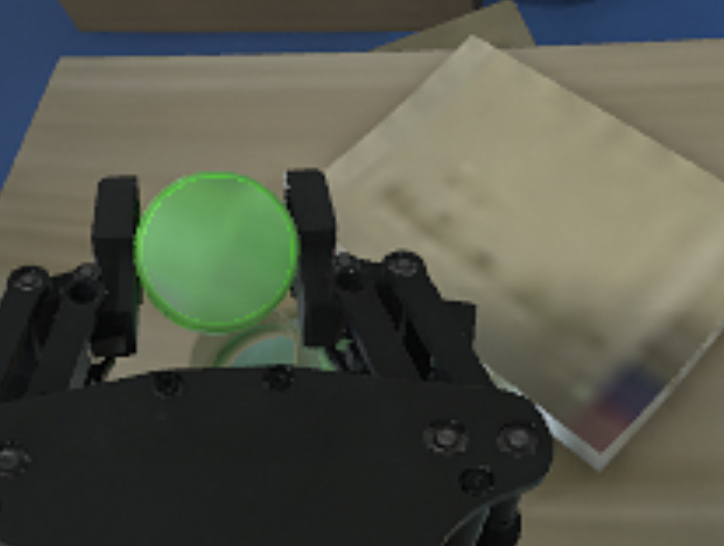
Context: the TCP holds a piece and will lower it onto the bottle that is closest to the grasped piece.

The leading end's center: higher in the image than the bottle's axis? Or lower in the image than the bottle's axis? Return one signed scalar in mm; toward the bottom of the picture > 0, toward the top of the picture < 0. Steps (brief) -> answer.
Leading end at (215, 259), bottle at (243, 357)
Gap along the axis ≈ 17.4 mm
Pushed straight on, it lands at (244, 294)
Its miss has a component of 63.5 px toward the top of the picture
Scale that way ≈ 4.35 px/mm
Offset = 63.5 / 4.35 = 14.6 mm
=> -14.6

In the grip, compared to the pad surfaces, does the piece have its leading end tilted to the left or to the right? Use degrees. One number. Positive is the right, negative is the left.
0

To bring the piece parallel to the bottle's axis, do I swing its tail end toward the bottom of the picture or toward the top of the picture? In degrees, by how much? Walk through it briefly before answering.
Leading end at (215, 259)
10 mm back along its center line: (214, 253)
If it were straight, that would be at (195, 235)
The difference has a component of 16.8 px toward the bottom of the picture
At about 4.68 px/mm, that's 16.8 / 4.68 = 3.6 mm
Its tail end leans asin(3.6 / 10) = 21° that way, so its leading end points toward the top of the picture
=> 21 degrees up

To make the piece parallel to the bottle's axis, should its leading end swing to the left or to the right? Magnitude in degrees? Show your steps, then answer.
Leading end at (215, 259)
10 mm back along its center line: (214, 253)
If it were straight, that would be at (195, 235)
The difference has a component of 17.2 px to the right
At about 5.06 px/mm, that's 17.2 / 5.06 = 3.4 mm
Its tail end leans asin(3.4 / 10) = 20° that way, so its leading end points to the left
=> 20 degrees right
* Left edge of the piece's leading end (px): (138, 266)
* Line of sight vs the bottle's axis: 28 degrees
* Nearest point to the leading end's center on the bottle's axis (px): (212, 326)
